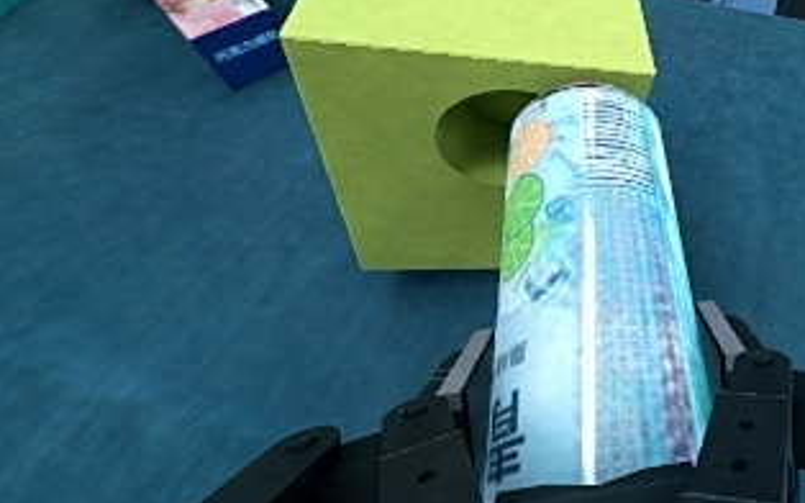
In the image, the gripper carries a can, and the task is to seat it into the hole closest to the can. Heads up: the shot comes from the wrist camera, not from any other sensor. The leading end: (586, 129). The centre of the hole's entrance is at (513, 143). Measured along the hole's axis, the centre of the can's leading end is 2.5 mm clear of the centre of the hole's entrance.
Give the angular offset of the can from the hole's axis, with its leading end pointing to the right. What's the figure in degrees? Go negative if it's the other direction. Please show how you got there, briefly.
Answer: Leading end at (586, 129)
50 mm back along its center line: (593, 247)
If it were straight, that would be at (596, 246)
The difference has a component of 2.6 px to the left
At about 3.17 px/mm, that's 2.6 / 3.17 = 0.8 mm
Its tail end leans asin(0.8 / 50) = 1° that way, so its leading end points to the right
Answer: 1
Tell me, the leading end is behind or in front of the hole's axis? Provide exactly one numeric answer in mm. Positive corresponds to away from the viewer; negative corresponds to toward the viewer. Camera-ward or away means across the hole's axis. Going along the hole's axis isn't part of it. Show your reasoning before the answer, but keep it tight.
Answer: Leading end at (586, 129), hole at (513, 143)
Gap along the axis ≈ 2.5 mm
Pushed straight in, it lands at (586, 124)
Its miss has a component of 17.8 px toward the viewer
Scale that way ≈ 1.72 px/mm
Offset = 17.8 / 1.72 = 10.3 mm
Answer: -10.3
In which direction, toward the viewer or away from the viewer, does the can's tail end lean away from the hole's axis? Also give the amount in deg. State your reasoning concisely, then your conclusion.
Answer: If it were straight, the can would be seen about 48° from end-on
It's seen about 48° from end-on
Its tail end leans 48 - 48 = 0°
Answer: 0°
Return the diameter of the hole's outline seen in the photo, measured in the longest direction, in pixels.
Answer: 153 px
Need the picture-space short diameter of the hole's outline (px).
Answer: 96 px
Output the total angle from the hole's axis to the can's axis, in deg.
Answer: 1°
